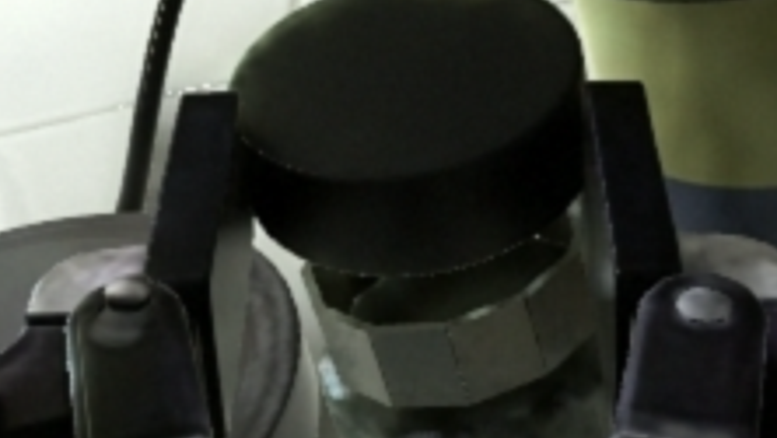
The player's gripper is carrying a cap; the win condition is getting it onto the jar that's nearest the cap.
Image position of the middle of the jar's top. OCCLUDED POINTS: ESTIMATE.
[445, 239]
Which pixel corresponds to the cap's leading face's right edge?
[592, 117]
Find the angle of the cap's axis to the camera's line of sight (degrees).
52.9
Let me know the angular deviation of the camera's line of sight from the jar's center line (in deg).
58.9
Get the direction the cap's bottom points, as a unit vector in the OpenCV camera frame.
[0.21, 0.85, 0.47]
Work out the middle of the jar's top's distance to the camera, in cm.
22.9 cm
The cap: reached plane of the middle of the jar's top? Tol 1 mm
no
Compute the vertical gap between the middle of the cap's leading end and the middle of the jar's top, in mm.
13
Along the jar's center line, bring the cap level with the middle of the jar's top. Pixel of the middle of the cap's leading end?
[447, 247]
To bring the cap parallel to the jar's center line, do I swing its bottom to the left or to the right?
right
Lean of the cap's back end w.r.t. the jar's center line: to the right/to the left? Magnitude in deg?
3.9 degrees right
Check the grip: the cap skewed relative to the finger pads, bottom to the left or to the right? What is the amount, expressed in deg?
8.1 degrees right
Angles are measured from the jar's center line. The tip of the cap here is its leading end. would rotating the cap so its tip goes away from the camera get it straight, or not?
no
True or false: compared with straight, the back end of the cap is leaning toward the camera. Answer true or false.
true
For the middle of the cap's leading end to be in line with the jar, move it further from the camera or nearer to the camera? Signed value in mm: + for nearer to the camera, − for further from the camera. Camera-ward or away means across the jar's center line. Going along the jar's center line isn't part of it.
-2
